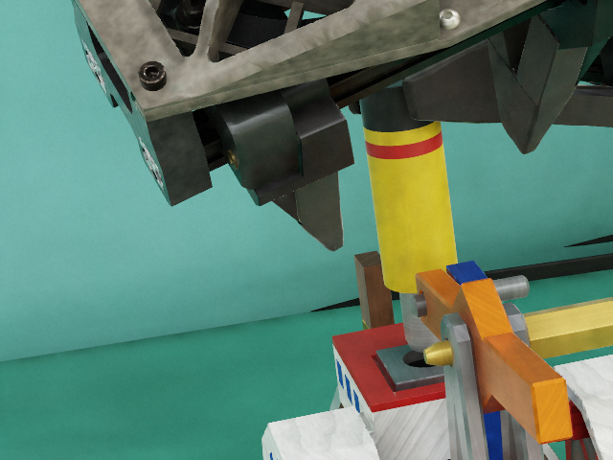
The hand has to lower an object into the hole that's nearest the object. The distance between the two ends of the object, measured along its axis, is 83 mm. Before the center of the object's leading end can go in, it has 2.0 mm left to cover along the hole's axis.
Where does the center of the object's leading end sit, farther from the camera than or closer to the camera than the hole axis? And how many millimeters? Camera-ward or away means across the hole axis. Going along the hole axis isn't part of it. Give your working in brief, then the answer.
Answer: Lower end at (429, 344), hole at (427, 357)
Gap along the axis ≈ 2.0 mm
Pushed straight in, it lands at (430, 350)
Its miss has a component of 6.2 px farther from the camera
Scale that way ≈ 1.37 px/mm
Offset = 6.2 / 1.37 = 4.5 mm
Answer: 4.5 mm farther
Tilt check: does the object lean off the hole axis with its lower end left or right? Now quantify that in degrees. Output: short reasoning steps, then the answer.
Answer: Lower end at (429, 344)
50 mm back along its center line: (409, 185)
If it were straight, that would be at (412, 185)
The difference has a component of 2.6 px left
At about 3.49 px/mm, that's 2.6 / 3.49 = 0.7 mm
Its upper end leans asin(0.7 / 50) = 1° that way, so its lower end points right
Answer: 1 degree right
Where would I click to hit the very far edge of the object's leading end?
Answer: (429, 335)
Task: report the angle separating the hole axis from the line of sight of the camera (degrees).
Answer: 66
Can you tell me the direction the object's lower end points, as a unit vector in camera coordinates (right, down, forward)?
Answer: [0.14, 0.93, 0.34]
